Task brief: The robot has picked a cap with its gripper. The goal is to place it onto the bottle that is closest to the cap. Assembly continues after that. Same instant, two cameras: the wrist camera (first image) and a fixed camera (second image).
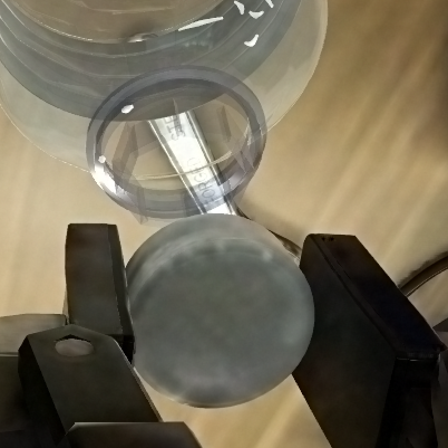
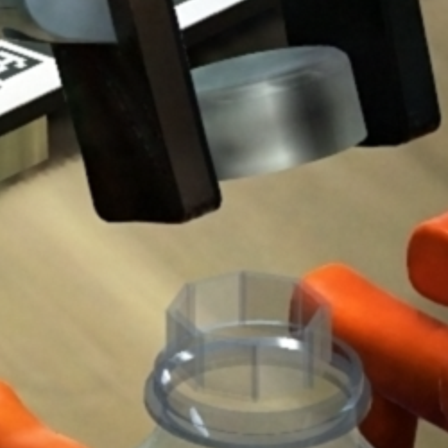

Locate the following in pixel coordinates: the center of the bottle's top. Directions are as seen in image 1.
(184, 182)
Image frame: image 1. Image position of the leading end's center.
(206, 297)
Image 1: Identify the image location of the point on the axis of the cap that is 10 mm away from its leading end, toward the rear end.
(217, 329)
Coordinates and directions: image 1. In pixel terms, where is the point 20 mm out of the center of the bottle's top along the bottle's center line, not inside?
(200, 271)
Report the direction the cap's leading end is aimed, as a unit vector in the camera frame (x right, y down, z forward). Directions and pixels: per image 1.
[0.04, -0.46, 0.89]
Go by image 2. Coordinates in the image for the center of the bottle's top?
(249, 307)
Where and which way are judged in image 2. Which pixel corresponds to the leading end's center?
(266, 154)
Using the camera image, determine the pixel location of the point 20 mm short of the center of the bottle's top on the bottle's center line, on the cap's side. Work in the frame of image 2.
(250, 169)
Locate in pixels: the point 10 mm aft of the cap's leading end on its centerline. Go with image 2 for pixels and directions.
(250, 79)
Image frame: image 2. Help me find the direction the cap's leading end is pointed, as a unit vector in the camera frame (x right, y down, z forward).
[0.22, 0.96, 0.17]
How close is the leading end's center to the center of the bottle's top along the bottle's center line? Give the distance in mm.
22.9 mm
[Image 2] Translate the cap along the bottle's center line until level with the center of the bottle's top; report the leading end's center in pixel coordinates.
(265, 313)
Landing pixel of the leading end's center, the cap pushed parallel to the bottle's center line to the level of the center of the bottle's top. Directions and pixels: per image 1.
(186, 194)
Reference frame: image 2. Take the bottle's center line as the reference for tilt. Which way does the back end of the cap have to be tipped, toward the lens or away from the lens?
Toward the lens
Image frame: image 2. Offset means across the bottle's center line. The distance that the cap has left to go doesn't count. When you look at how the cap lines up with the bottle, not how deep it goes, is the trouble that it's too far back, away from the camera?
No
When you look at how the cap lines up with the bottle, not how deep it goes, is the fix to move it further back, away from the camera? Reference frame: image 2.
Yes
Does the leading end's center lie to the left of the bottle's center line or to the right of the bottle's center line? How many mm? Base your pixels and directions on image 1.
0.0 mm
